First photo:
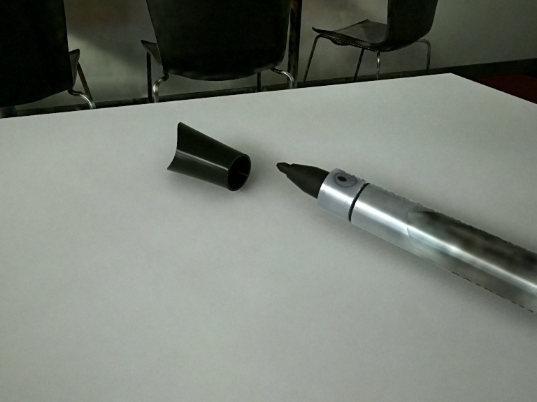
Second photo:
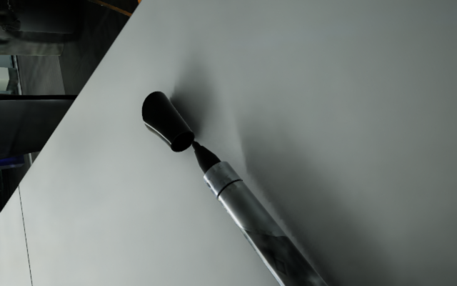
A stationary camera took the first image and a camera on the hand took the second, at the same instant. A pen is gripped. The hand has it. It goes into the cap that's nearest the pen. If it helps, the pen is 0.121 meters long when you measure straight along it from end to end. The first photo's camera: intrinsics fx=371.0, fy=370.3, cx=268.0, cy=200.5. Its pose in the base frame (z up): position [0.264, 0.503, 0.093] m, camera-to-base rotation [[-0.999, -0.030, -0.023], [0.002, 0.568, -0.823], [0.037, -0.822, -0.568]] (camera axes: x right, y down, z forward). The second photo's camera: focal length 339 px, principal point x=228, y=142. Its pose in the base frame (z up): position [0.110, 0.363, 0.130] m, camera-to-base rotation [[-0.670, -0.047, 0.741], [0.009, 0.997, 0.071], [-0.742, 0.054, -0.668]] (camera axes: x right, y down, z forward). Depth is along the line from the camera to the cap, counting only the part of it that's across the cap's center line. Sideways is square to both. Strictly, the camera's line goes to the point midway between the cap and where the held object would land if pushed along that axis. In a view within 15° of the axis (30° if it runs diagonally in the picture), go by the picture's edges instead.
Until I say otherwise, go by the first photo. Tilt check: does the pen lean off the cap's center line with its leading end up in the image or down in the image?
Up
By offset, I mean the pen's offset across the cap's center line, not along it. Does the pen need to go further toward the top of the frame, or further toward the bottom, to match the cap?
Further toward the bottom
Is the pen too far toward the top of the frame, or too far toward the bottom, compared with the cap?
Too far toward the top
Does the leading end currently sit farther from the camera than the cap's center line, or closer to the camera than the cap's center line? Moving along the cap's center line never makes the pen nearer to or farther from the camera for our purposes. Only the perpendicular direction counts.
Farther
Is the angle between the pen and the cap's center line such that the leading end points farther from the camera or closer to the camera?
Farther
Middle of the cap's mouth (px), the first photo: x=238, y=172
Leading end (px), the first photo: x=276, y=164
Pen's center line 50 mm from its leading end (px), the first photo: x=398, y=220
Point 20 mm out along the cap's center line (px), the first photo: x=281, y=190
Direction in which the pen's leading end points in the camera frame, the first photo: [-0.78, -0.41, 0.47]
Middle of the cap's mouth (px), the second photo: x=182, y=141
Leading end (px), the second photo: x=192, y=141
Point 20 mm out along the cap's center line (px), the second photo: x=200, y=164
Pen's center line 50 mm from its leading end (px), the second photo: x=247, y=212
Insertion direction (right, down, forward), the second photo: [-0.56, -0.62, 0.55]
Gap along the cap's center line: 11.4 mm
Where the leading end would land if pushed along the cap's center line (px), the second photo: x=182, y=128
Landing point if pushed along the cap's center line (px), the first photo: x=253, y=155
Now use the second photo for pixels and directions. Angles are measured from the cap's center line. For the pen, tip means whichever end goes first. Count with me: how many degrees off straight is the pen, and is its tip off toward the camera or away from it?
3 degrees, toward the camera.
